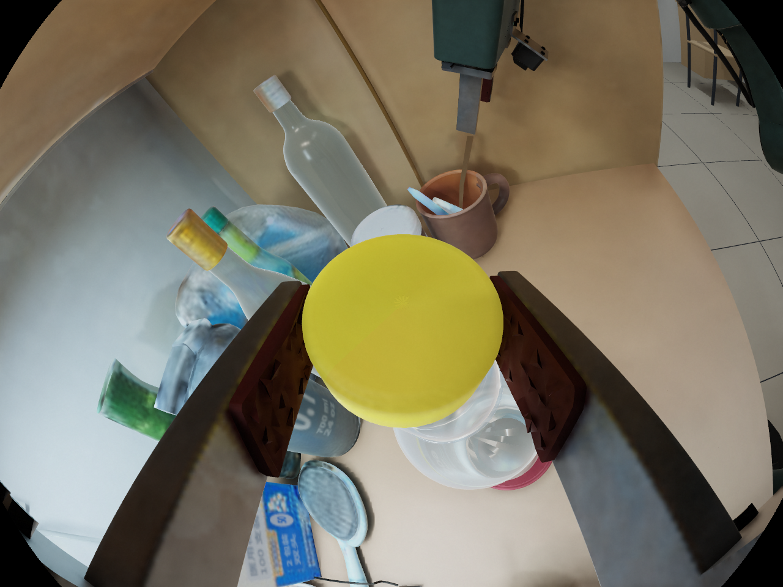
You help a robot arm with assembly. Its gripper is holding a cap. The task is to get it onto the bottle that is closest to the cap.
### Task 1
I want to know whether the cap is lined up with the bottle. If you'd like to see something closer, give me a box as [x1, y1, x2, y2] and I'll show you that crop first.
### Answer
[270, 220, 560, 510]
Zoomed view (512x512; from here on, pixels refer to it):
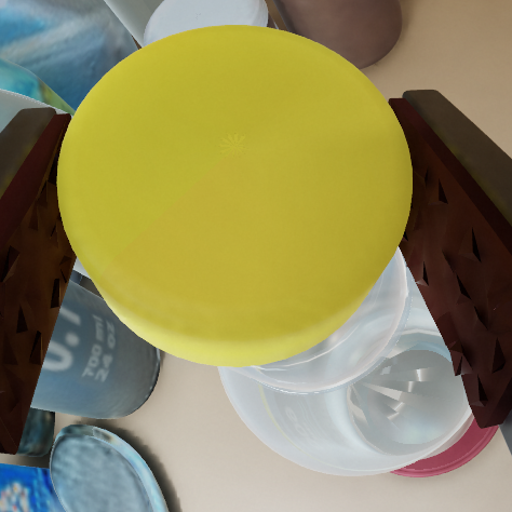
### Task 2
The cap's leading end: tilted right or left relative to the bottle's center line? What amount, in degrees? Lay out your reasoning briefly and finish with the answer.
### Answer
Leading end at (234, 216)
10 mm back along its center line: (234, 180)
If it were straight, that would be at (200, 181)
The difference has a component of 31.8 px right
At about 7.96 px/mm, that's 31.8 / 7.96 = 4.0 mm
Its rear end leans asin(4.0 / 10) = 24° that way, so its leading end points left
=> 24° left
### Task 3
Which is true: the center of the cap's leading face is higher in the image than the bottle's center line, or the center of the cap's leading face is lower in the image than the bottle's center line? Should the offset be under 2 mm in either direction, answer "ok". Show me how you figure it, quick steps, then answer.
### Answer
Leading end at (234, 216), bottle at (279, 263)
Gap along the axis ≈ 17.4 mm
Pushed straight on, it lands at (277, 260)
Its miss has a component of 3.9 px toward the top of the picture
Scale that way ≈ 5.8 px/mm
Offset = 3.9 / 5.8 = 0.7 mm
=> ok
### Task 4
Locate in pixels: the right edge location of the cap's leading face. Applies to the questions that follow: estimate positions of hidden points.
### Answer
(382, 209)
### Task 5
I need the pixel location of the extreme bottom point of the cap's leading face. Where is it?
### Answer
(236, 368)
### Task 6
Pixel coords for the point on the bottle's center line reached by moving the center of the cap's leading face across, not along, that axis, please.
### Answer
(236, 220)
